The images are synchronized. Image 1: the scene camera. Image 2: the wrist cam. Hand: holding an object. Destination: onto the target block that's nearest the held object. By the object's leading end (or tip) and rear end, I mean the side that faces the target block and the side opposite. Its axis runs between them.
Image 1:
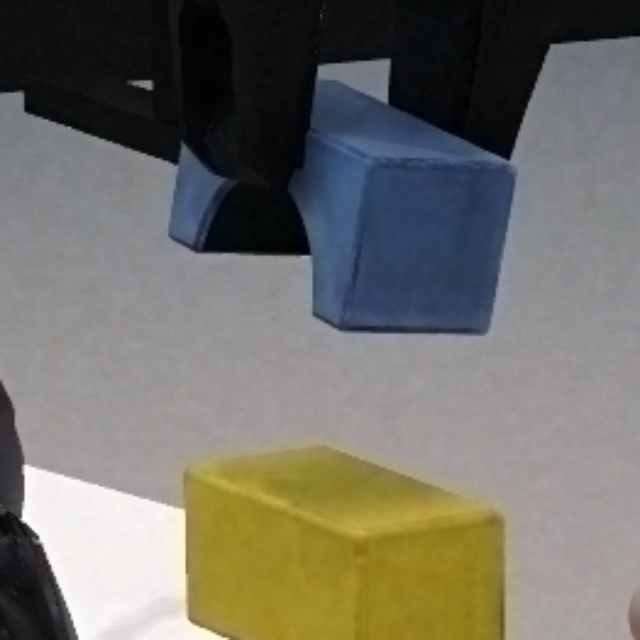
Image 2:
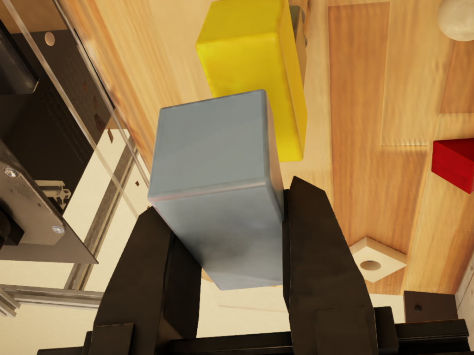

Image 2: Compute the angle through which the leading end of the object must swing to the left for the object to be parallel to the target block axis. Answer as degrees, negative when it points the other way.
-10
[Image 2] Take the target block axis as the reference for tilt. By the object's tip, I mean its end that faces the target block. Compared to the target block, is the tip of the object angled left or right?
Left.
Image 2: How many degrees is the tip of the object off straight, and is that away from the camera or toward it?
3°, toward the camera
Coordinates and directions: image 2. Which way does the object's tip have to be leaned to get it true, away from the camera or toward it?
Away
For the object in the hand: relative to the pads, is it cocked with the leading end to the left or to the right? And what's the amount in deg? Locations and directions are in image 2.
0°
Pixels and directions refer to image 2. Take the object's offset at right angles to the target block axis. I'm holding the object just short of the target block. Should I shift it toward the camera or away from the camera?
I should shift it away from the camera.
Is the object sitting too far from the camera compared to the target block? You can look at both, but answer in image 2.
No
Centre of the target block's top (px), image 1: (340, 485)
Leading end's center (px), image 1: (324, 287)
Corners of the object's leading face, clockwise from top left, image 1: (164, 238), (309, 242), (491, 337), (341, 334)
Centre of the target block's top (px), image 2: (253, 110)
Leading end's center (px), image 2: (239, 163)
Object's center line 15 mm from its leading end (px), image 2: (239, 204)
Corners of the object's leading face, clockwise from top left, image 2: (157, 106), (265, 85), (300, 205), (221, 215)
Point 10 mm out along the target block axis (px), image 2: (250, 129)
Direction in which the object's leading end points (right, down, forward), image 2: [0.00, -0.82, 0.57]
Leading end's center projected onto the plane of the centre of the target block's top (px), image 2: (254, 94)
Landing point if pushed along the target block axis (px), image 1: (327, 476)
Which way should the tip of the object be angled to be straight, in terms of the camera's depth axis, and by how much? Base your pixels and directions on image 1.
Toward the camera, 2°
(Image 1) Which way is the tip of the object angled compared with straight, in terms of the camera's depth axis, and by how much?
Away from the camera, 2°
